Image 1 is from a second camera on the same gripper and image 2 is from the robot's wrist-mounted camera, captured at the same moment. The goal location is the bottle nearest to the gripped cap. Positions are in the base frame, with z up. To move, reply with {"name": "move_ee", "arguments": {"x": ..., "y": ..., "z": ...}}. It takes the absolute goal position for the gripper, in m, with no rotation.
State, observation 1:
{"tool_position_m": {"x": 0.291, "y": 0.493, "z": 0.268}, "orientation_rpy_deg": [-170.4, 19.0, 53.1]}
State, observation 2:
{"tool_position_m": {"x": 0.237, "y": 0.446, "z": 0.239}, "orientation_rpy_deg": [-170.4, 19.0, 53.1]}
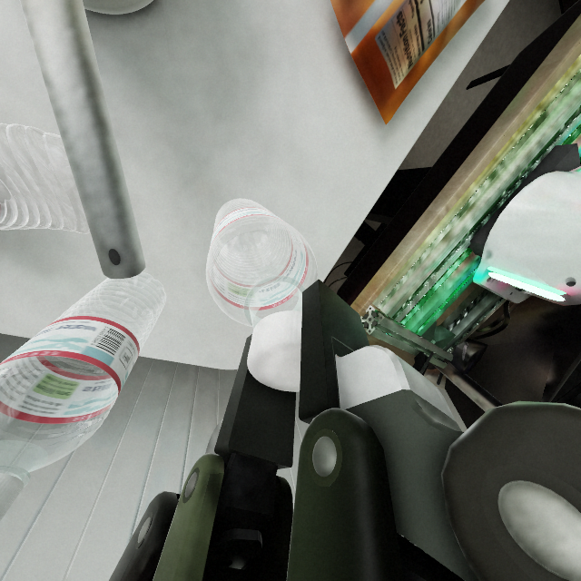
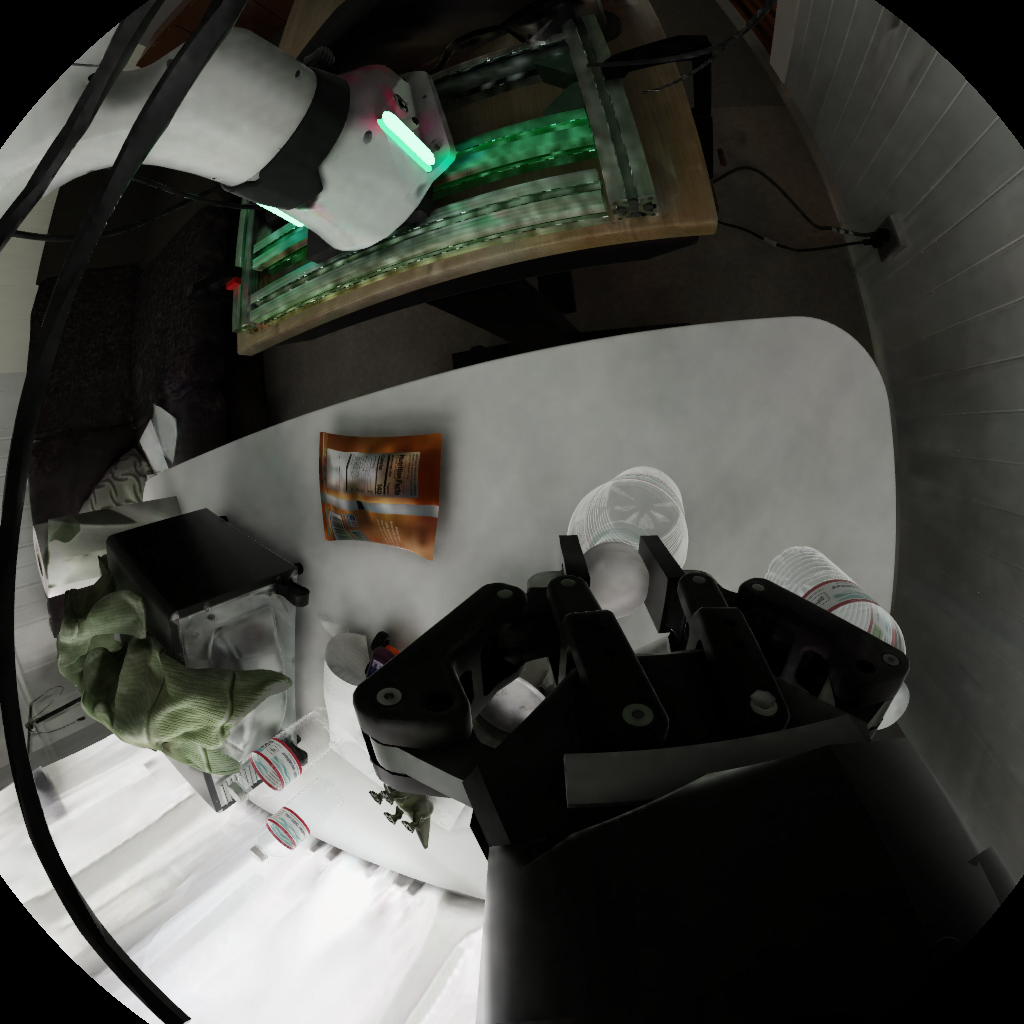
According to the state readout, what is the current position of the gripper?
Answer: {"x": 0.237, "y": 0.446, "z": 0.239}
